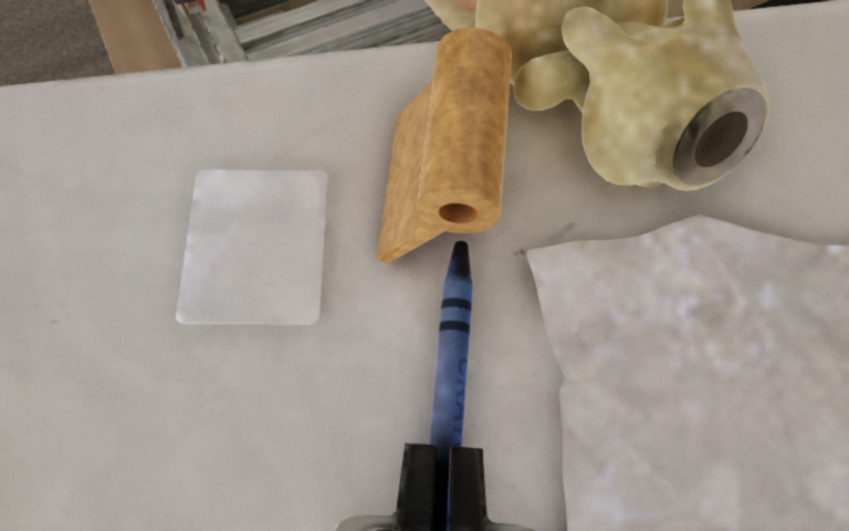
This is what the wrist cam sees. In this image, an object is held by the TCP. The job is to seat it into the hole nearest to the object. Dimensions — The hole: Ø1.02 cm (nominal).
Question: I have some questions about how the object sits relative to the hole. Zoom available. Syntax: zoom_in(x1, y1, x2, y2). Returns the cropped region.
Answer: zoom_in(340, 120, 550, 330)
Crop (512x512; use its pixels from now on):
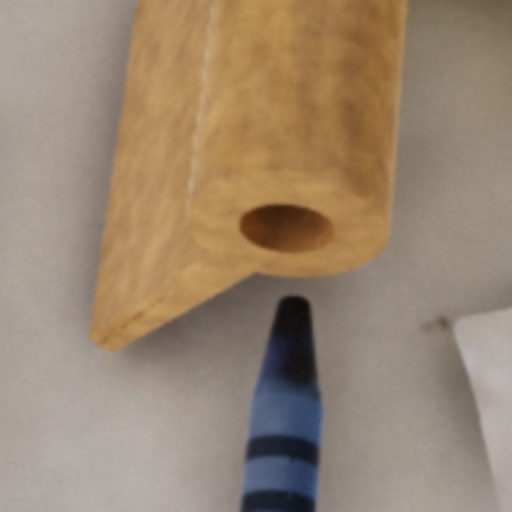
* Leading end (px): (294, 300)
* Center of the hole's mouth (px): (286, 229)
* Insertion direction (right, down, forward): [0.10, -0.90, 0.43]
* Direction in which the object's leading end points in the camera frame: [0.09, -0.92, 0.39]
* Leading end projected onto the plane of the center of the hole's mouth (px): (297, 267)
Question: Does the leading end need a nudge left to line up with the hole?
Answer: Yes
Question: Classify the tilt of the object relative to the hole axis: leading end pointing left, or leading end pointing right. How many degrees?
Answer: Left, 1°
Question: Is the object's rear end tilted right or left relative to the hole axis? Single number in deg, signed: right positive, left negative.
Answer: 1
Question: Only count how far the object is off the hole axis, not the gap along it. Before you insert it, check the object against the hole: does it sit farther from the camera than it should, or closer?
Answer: Farther
